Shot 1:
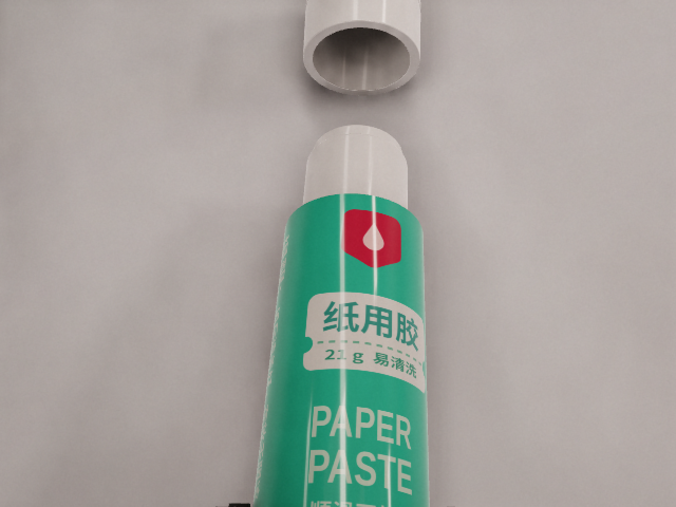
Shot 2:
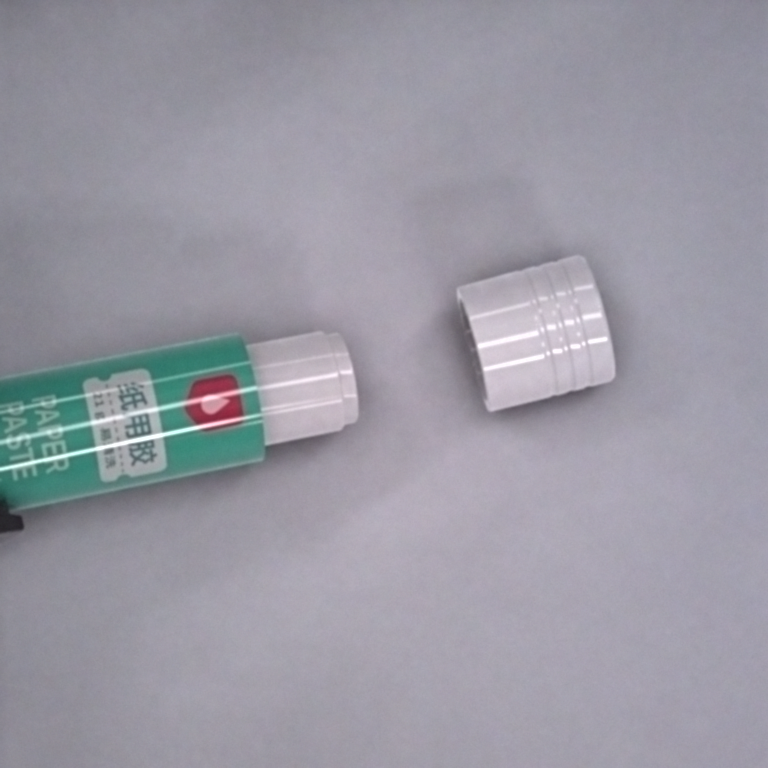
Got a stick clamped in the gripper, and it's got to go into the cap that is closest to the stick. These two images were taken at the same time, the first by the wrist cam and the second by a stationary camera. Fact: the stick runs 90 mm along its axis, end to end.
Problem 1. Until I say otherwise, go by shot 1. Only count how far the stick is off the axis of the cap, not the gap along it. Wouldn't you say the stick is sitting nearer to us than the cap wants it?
Yes
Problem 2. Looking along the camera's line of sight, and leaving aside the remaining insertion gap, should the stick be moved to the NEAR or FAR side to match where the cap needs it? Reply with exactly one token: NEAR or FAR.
FAR
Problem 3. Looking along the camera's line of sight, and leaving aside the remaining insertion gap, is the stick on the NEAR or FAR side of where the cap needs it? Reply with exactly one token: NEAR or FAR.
NEAR
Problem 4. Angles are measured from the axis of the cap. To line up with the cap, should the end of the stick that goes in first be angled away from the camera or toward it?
toward
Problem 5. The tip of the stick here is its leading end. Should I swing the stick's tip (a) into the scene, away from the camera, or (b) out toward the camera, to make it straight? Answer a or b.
b
